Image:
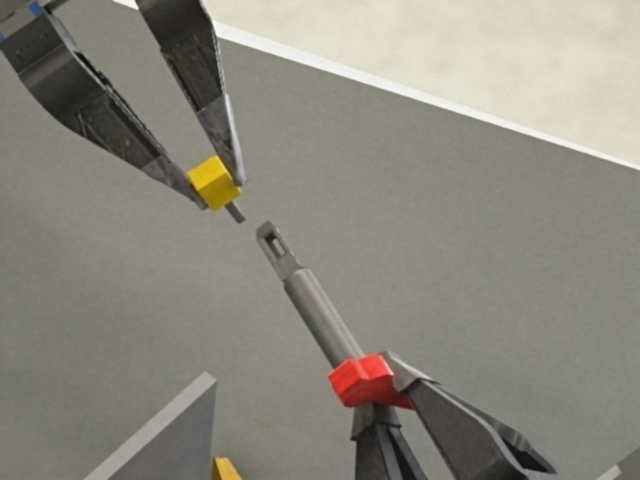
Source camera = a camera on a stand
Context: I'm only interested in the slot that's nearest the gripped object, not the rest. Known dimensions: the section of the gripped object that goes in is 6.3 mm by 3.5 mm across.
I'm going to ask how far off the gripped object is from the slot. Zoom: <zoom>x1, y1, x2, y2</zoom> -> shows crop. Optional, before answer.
<zoom>160, 150, 310, 300</zoom>
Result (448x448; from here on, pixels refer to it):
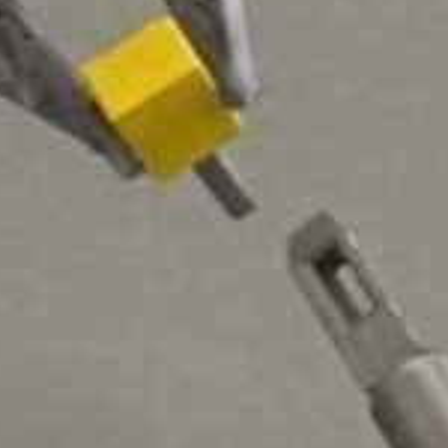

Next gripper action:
Tilt the gripped object's rear end 12.9° toward the bottom of the picture and 8.6° to the far side, pivoting on its leading end. Move the gripped object 5.4 mm toward the bottom of the picture and 7.7 mm to the near side. Then slide it straight in.
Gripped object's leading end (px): (239, 203)
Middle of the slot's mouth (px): (338, 284)
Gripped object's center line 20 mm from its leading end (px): (198, 148)
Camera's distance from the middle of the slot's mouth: 86.7 cm
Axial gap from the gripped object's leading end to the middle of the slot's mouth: 16.1 mm
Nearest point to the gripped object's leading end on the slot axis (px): (279, 265)
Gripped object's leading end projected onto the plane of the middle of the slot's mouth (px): (299, 223)
